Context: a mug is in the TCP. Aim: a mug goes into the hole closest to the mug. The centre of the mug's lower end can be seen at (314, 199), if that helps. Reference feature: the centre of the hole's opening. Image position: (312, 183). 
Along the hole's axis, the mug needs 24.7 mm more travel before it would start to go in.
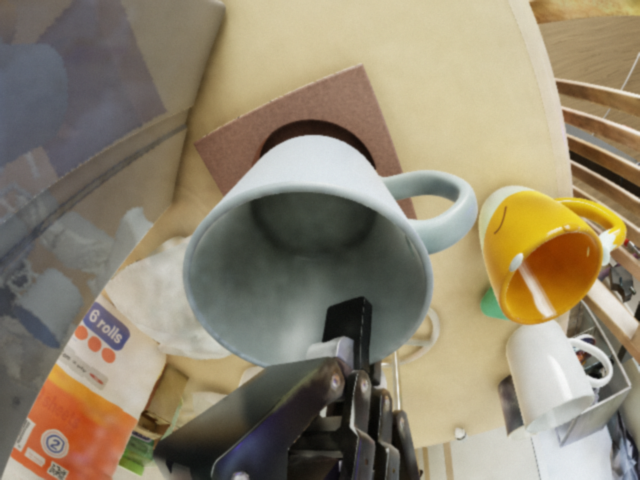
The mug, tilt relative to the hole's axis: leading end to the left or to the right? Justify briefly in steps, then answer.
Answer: Leading end at (314, 199)
50 mm back along its center line: (310, 246)
If it were straight, that would be at (300, 249)
The difference has a component of 8.1 px to the right
At about 2.24 px/mm, that's 8.1 / 2.24 = 3.6 mm
Its rear end leans asin(3.6 / 50) = 4° that way, so its leading end points to the left
Final answer: Left
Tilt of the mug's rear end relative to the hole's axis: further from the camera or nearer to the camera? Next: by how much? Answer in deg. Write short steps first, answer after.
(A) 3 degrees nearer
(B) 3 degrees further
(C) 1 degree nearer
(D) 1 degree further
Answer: Leading end at (314, 199)
50 mm back along its center line: (310, 246)
If it were straight, that would be at (300, 249)
The difference has a component of 5.2 px nearer to the camera
At about 1.81 px/mm, that's 5.2 / 1.81 = 2.9 mm
Its rear end leans asin(2.9 / 50) = 3° that way, so its leading end points further from the camera
Final answer: A
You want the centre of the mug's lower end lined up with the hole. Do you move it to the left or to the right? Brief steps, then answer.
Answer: Leading end at (314, 199), hole at (312, 183)
Gap along the axis ≈ 24.7 mm
Pushed straight in, it lands at (318, 183)
Its miss has a component of 5.8 px to the right
Scale that way ≈ 1.52 px/mm
Offset = 5.8 / 1.52 = 3.8 mm
Final answer: Left
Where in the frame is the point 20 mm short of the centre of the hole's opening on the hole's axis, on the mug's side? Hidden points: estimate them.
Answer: (308, 196)
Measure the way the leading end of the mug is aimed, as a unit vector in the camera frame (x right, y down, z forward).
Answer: [0.02, -0.52, 0.85]
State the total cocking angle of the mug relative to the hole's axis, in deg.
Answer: 5 degrees
